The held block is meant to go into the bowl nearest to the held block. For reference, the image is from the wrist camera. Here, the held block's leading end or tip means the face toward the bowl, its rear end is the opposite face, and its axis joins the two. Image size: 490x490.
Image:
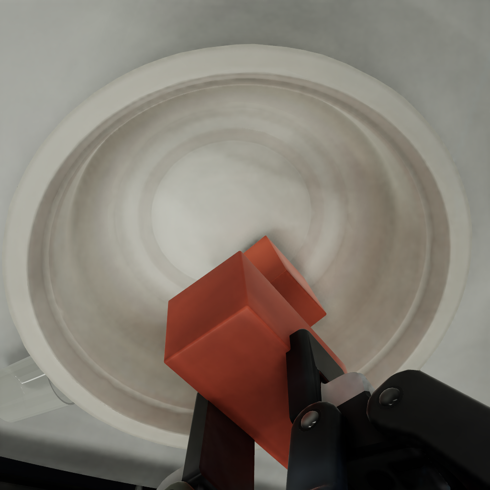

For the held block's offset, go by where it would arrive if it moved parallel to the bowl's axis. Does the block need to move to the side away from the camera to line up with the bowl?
No

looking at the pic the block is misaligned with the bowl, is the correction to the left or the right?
to the left

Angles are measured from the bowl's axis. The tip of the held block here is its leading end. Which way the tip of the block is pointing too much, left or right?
It points too much to the right.

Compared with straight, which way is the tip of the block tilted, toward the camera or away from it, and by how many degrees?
Toward the camera, 2°
